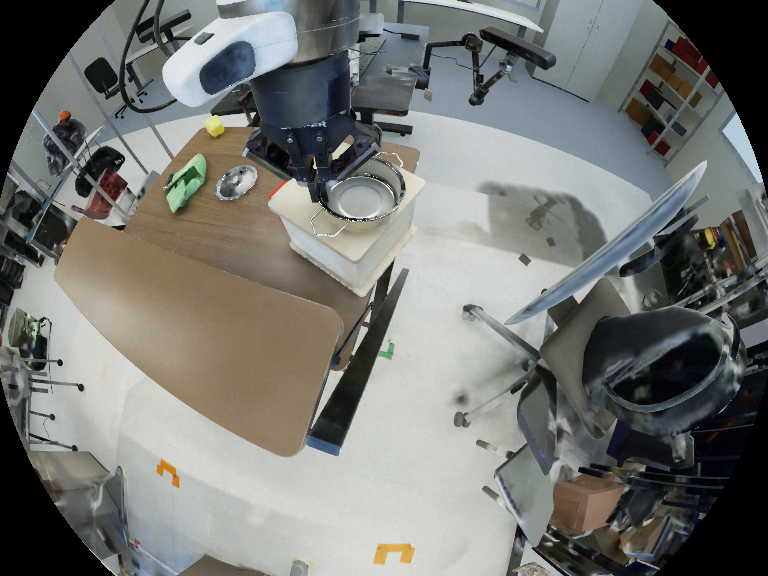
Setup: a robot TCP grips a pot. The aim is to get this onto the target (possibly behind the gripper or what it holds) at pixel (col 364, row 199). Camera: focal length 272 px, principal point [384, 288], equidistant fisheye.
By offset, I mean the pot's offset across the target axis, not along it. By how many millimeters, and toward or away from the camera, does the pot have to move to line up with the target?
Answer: 5.7 mm away from the camera.
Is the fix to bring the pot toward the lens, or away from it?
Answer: Away from the lens, 5.7 mm.
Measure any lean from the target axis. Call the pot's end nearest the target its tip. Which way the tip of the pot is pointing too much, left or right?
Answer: It points too much to the left.
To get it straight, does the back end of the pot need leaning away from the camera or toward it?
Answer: Away from the camera
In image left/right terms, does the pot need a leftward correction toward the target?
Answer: No
